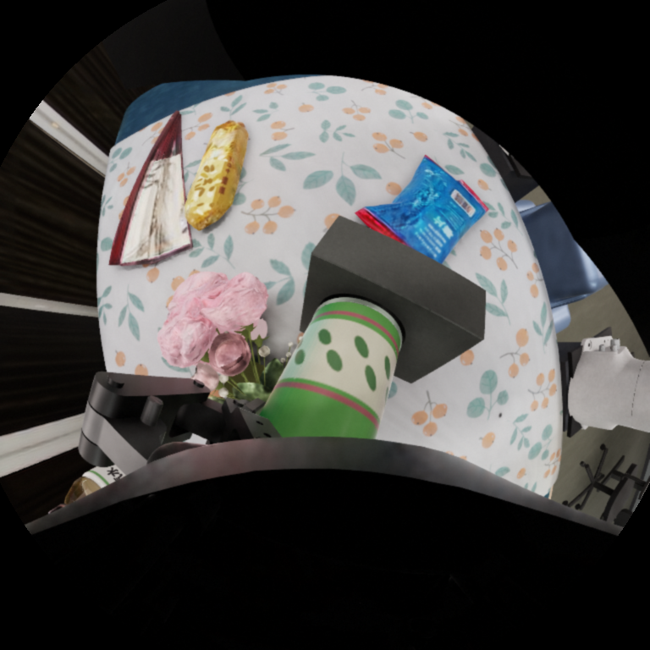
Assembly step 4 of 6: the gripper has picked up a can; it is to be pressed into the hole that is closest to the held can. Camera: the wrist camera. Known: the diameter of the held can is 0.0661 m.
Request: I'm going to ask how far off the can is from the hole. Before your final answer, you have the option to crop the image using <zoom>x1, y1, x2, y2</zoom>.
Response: <zoom>250, 250, 460, 460</zoom>
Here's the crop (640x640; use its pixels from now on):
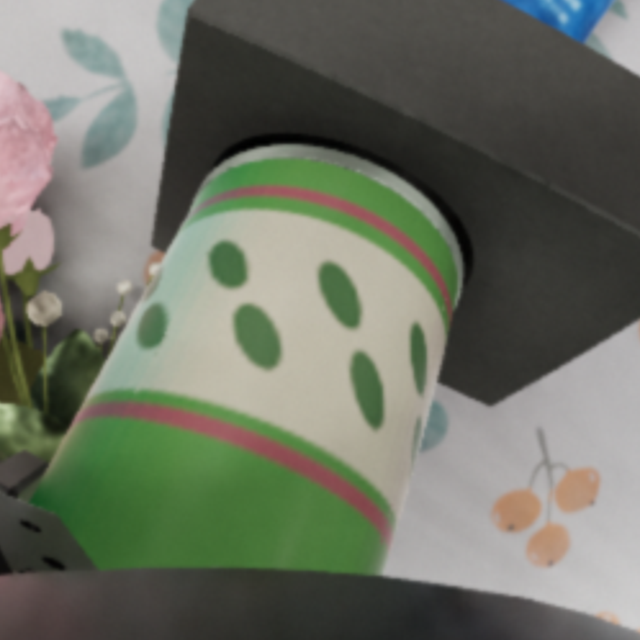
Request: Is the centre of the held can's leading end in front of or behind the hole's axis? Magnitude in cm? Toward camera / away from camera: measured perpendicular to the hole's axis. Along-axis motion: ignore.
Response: 0.6 cm in front
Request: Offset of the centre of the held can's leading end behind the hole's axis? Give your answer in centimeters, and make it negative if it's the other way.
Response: -0.6
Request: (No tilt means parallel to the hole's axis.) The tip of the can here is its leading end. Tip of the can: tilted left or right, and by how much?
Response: Left by 2°
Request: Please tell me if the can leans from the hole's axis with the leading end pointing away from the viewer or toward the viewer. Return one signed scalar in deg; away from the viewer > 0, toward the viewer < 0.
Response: 9
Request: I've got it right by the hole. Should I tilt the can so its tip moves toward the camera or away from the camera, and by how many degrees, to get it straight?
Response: Tip toward the camera, 9°
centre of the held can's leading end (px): (324, 253)
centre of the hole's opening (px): (337, 232)
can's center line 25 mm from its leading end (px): (292, 337)
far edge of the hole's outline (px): (311, 290)
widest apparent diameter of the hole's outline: 280 px
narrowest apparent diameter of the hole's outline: 150 px
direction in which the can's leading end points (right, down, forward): [0.36, -0.70, 0.61]
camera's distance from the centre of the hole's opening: 18.9 cm
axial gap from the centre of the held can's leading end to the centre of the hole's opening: 1.0 cm
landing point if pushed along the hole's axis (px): (339, 219)
